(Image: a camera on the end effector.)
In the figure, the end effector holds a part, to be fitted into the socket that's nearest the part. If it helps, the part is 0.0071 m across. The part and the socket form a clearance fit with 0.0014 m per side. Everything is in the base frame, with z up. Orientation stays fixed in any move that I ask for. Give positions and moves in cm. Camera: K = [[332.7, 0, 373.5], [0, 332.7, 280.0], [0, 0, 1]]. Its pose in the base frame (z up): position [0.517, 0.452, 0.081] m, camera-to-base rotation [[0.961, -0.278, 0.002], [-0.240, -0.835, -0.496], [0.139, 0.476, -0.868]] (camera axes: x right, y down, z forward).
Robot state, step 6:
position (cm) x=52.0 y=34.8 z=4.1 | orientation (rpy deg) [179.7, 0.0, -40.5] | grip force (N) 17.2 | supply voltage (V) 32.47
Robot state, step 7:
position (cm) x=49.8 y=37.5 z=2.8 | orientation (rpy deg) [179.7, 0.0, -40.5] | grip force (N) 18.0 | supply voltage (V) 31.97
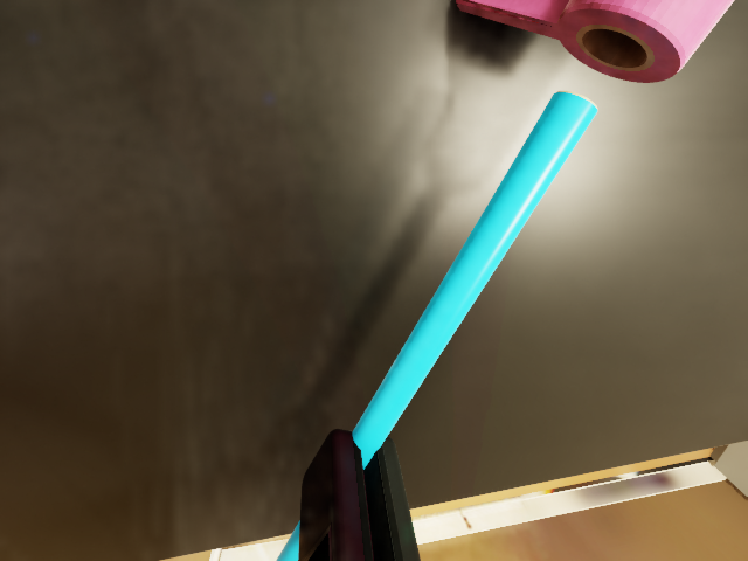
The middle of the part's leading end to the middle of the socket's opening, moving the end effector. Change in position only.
x=0.7 y=0.6 z=-0.1
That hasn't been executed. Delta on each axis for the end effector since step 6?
x=-2.2 y=2.7 z=-1.3
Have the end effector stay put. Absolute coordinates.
x=49.8 y=37.5 z=2.8
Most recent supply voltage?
31.97 V
